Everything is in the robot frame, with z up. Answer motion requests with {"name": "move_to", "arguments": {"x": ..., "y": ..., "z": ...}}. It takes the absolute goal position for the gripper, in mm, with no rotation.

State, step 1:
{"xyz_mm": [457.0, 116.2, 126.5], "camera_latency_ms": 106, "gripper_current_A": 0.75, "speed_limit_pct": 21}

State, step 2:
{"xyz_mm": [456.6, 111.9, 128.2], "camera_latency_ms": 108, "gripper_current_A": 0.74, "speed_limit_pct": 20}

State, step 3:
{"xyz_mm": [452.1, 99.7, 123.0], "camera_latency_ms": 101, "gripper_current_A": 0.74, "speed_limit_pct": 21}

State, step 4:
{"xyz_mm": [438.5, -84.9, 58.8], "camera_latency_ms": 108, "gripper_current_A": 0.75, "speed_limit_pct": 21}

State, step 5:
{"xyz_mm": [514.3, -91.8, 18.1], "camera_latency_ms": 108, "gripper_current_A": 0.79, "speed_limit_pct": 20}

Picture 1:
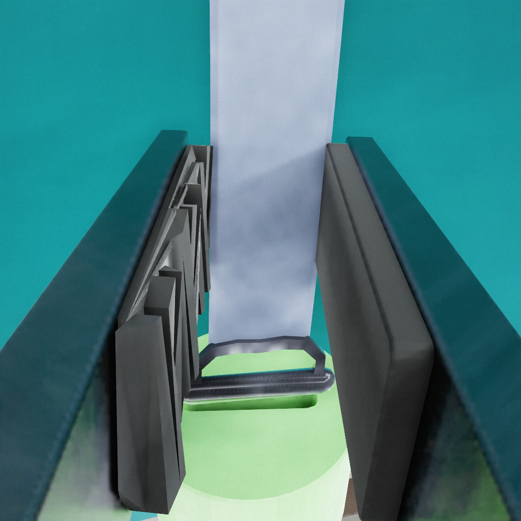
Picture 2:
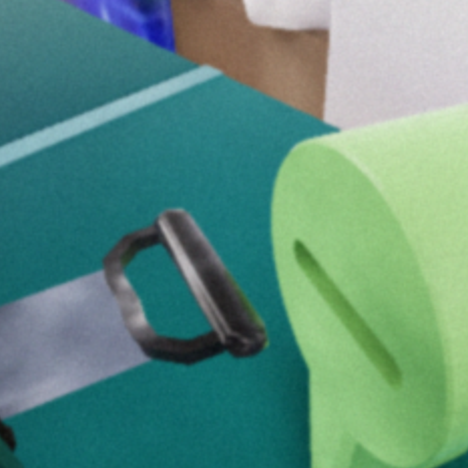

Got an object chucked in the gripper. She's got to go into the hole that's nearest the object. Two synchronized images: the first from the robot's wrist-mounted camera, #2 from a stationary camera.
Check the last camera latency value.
108 ms
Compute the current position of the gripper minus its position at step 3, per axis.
[62.2, -191.5, -104.9]
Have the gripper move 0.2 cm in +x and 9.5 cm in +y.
{"name": "move_to", "arguments": {"x": 516.3, "y": 3.2, "z": 18.1}}
